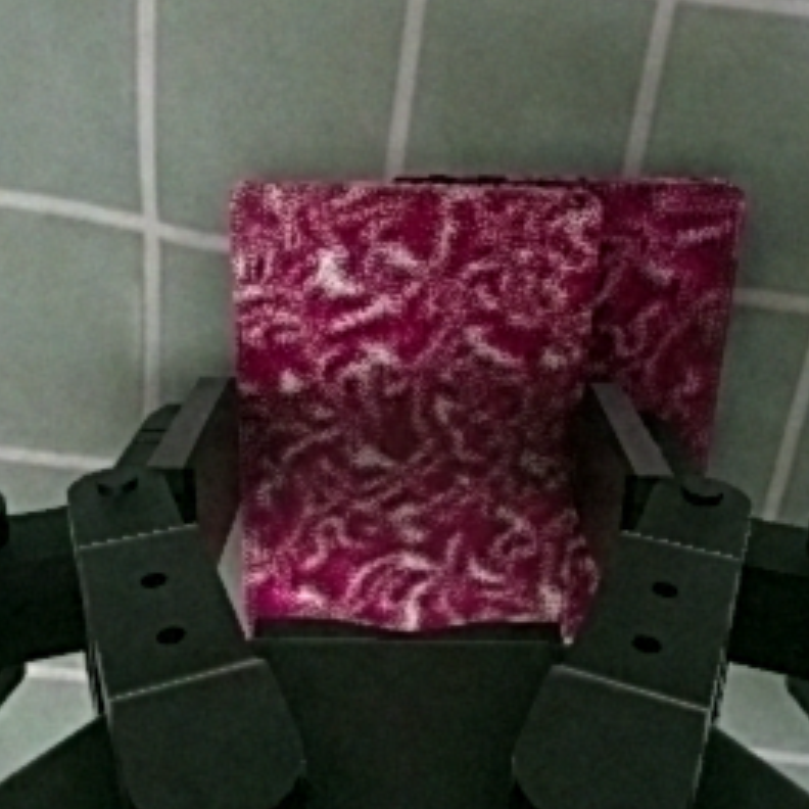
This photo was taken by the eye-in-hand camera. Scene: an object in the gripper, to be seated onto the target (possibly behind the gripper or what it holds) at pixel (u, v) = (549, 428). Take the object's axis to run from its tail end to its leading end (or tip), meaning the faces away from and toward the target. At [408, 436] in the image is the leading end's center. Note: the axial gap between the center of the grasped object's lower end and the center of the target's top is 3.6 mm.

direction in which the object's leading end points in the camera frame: [0.00, -0.29, 0.96]
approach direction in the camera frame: [0.00, -0.31, 0.95]
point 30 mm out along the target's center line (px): [579, 516]
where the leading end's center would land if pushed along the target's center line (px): [408, 427]
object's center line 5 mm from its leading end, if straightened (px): [408, 449]
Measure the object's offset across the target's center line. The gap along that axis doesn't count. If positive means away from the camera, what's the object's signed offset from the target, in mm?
-4.5 mm
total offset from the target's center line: 25.0 mm
